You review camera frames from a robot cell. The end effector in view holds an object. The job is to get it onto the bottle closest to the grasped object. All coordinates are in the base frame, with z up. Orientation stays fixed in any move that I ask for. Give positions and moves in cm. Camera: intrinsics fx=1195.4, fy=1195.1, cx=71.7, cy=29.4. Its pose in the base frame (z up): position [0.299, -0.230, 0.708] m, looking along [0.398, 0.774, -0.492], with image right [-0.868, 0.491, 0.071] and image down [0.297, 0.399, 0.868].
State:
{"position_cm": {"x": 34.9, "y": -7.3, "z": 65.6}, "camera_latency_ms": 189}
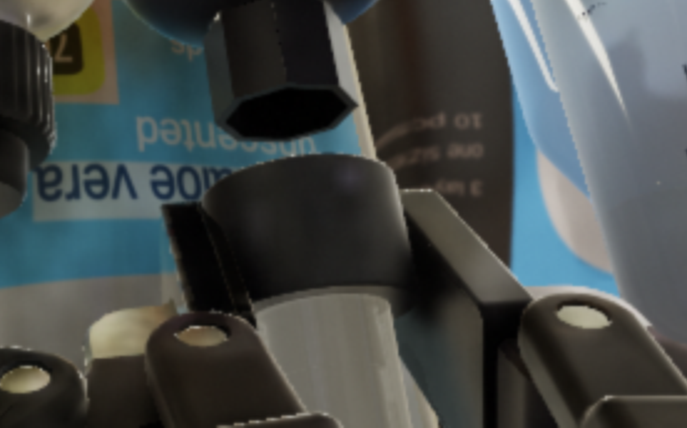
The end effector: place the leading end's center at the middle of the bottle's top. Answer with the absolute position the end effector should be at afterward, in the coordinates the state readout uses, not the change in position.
{"x": 35.0, "y": -6.6, "z": 64.2}
